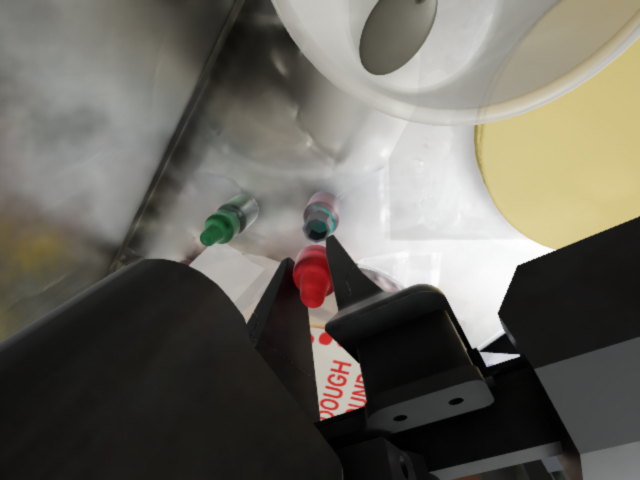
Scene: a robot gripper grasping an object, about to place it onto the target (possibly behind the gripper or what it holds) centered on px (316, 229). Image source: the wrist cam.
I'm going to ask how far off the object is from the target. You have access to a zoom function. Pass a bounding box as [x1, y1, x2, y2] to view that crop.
[250, 180, 400, 330]
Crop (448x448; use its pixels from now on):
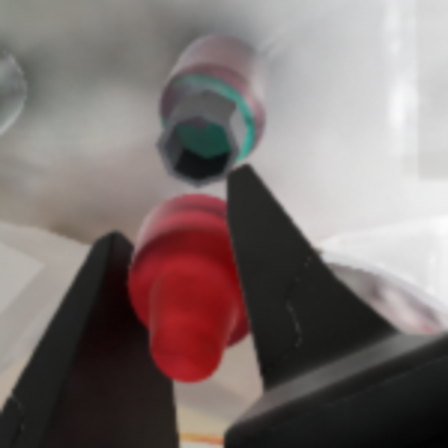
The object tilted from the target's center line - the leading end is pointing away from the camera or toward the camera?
Away
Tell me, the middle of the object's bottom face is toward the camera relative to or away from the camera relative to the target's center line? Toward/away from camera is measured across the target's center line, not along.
Away
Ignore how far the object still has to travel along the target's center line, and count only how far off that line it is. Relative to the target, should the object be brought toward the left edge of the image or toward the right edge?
It should be brought toward the left edge.
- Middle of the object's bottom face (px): [202, 249]
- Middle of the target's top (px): [197, 149]
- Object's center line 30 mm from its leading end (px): [180, 345]
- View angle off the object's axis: 26 degrees
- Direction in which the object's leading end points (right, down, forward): [0.10, -0.36, 0.93]
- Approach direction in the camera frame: [0.15, -0.38, 0.91]
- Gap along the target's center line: 0.0347 m
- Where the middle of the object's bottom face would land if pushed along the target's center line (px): [229, 171]
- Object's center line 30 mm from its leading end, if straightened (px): [168, 349]
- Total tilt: 3 degrees
